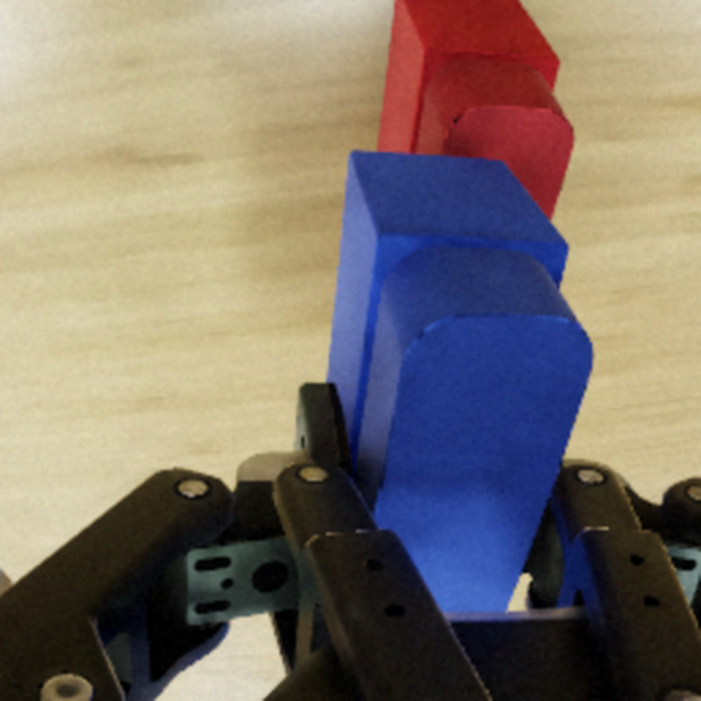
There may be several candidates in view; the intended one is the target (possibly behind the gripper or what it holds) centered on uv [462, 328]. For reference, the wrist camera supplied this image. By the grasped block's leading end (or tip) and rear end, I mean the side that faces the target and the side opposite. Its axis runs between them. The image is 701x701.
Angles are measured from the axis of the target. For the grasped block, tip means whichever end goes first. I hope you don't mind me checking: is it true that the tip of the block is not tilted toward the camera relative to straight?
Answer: Yes
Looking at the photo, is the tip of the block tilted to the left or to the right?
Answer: To the left.
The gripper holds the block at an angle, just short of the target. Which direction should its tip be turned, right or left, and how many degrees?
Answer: Right, 4 degrees
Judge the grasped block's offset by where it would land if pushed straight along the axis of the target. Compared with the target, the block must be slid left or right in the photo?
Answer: Right
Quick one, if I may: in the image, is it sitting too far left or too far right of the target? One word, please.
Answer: left
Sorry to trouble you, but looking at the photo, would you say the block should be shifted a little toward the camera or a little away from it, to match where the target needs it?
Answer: toward
